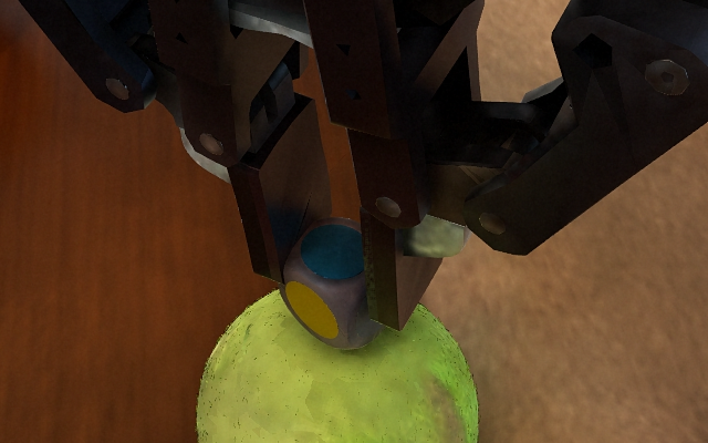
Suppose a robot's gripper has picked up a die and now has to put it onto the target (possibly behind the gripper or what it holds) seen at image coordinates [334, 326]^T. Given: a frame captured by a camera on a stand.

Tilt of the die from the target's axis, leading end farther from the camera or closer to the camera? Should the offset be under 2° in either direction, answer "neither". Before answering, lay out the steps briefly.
If it were straight, the die would be seen about 40° from end-on
It's seen about 39° from end-on
Its upper end leans 40 - 39 = 1° closer to the camera, so its leading end points farther from the camera
Answer: neither
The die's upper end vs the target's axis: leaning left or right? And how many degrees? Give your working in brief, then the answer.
Leading end at [345, 312]
10 mm back along its center line: [343, 281]
If it were straight, that would be at [343, 280]
The difference has a component of 0.4 px left
At about 4.85 px/mm, that's 0.4 / 4.85 = 0.1 mm
Its upper end leans asin(0.1 / 10) = 1° that way, so its leading end points right
Answer: left, 1°
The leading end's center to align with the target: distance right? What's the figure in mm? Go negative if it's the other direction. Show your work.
Leading end at [345, 312], target at [334, 326]
Gap along the axis ≈ 1.1 mm
Pushed straight on, it lands at [345, 315]
Its miss has a component of 10.8 px right
Scale that way ≈ 4.72 px/mm
Offset = 10.8 / 4.72 = 2.3 mm
Answer: -2.3
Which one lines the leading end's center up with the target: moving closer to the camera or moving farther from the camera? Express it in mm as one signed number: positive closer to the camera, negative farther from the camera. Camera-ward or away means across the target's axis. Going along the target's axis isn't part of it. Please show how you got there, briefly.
Leading end at [345, 312], target at [334, 326]
Gap along the axis ≈ 1.1 mm
Pushed straight on, it lands at [345, 315]
Its miss has a component of 10.6 px farther from the camera
Scale that way ≈ 3.67 px/mm
Offset = 10.6 / 3.67 = 2.9 mm
Answer: +2.9
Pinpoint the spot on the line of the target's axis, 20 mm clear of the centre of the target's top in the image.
[331, 262]
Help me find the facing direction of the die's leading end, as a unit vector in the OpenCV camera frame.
[0.03, 0.68, 0.73]
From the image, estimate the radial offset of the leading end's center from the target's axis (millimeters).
3.7 mm
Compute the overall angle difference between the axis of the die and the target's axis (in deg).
1°
